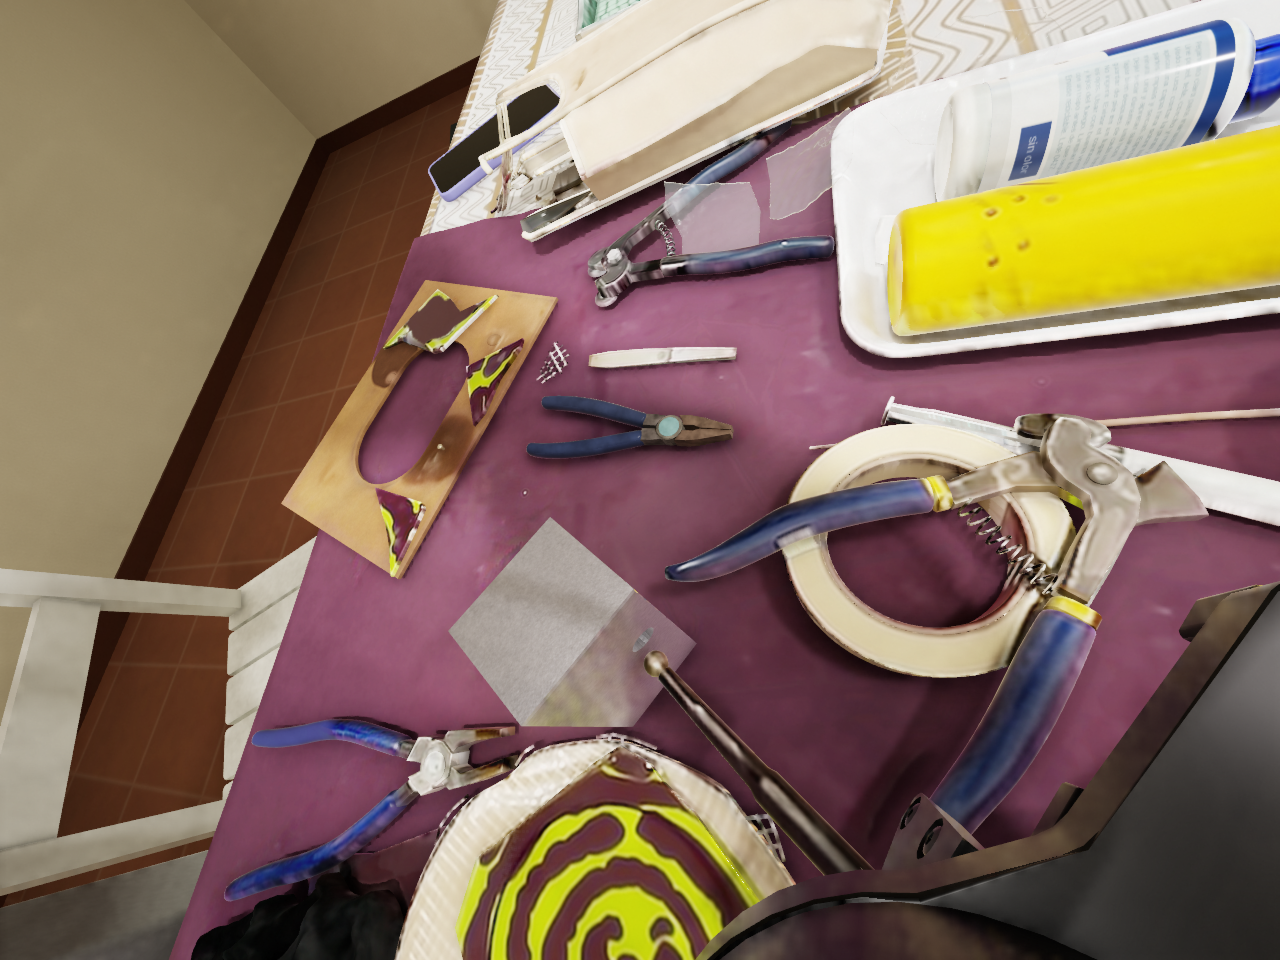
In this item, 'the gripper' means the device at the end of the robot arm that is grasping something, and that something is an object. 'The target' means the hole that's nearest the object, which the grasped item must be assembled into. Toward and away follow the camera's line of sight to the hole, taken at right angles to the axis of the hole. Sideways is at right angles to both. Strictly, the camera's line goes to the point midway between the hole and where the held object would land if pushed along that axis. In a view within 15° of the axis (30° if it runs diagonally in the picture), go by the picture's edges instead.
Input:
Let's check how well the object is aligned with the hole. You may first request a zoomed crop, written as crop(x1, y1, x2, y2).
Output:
crop(590, 590, 730, 730)
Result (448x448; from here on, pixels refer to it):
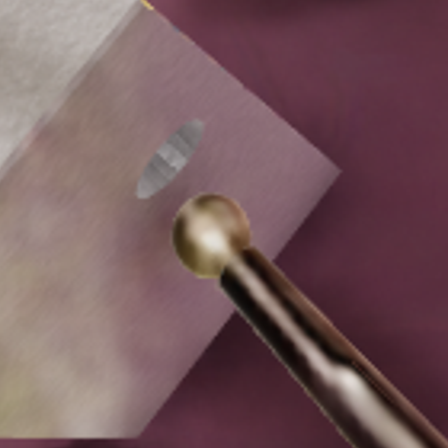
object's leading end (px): [186, 208]
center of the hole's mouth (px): [170, 159]
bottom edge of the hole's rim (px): [138, 197]
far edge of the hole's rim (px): [181, 169]
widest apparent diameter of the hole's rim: 99 px
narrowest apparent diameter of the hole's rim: 30 px
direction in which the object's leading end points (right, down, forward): [-0.61, -0.41, 0.68]
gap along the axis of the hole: 0.23 cm
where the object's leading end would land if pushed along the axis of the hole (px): [173, 196]
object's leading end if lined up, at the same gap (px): [184, 171]
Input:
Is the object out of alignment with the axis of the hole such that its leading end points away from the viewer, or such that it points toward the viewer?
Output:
away
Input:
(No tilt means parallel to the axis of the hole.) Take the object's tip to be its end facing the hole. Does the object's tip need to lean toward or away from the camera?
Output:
It needs to lean toward the camera.
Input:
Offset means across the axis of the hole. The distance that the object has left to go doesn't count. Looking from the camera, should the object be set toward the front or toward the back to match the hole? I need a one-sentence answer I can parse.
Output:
It should be set toward the front.
